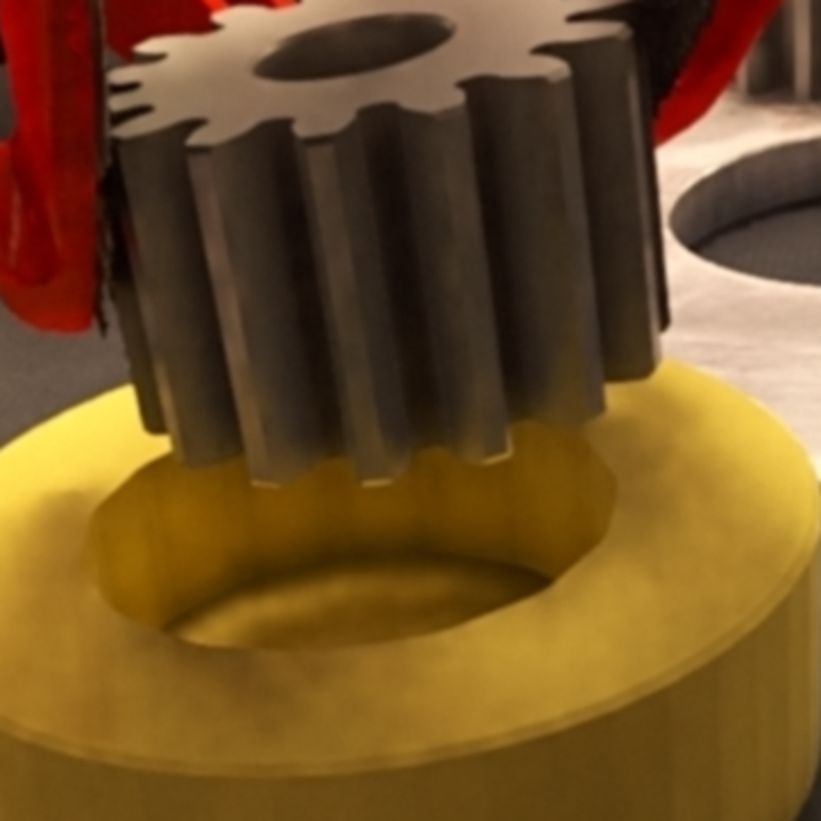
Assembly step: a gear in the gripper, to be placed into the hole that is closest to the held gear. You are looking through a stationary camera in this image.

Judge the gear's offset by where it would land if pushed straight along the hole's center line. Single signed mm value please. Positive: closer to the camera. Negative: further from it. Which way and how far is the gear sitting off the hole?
-6
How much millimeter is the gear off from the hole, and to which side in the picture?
6 mm to the right
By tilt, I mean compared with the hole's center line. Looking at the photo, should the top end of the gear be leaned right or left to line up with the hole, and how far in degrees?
Right, 2.8°
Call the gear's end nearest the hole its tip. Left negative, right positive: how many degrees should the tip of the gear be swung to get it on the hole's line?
-2.8°
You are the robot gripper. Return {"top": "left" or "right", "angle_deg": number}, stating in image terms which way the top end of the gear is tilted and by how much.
{"top": "left", "angle_deg": 2.8}
